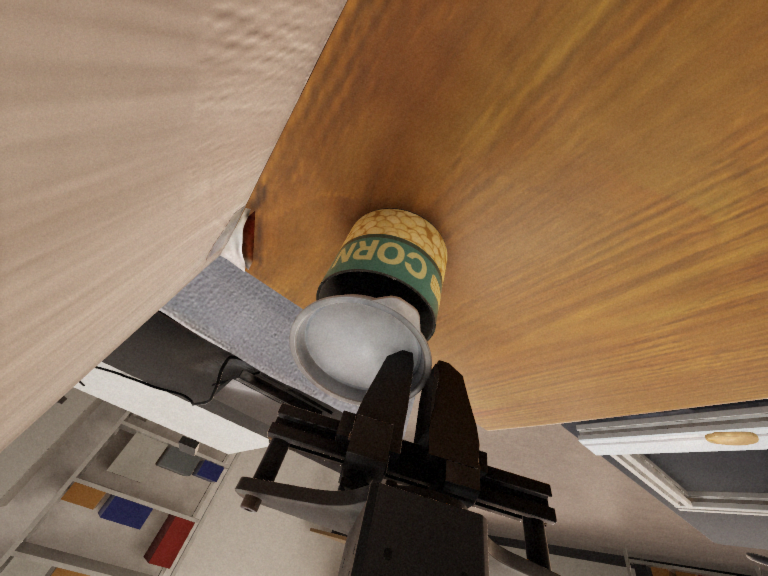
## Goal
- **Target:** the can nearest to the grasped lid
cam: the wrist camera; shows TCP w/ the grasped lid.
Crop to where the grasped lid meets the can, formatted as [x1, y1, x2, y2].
[230, 160, 480, 410]
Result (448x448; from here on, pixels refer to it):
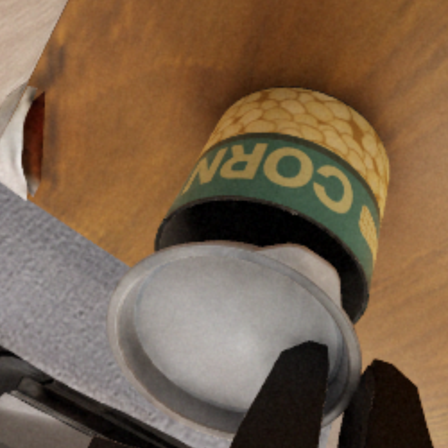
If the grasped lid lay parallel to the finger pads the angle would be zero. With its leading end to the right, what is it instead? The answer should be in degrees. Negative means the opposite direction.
+1
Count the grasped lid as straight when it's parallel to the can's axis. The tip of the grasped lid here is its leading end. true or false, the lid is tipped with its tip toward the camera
false
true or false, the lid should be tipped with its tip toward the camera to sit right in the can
true
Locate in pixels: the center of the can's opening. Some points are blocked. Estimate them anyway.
(258, 279)
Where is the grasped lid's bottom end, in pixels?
(237, 333)
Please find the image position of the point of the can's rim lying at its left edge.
(158, 243)
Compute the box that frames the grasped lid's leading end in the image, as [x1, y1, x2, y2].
[133, 239, 348, 410]
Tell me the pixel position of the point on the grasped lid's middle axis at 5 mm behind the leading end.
(232, 346)
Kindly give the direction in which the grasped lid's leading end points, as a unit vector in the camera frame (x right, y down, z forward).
[0.19, -0.50, 0.84]
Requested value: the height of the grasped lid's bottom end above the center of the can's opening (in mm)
19.6 mm
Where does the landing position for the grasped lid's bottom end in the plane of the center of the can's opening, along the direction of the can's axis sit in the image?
(257, 278)
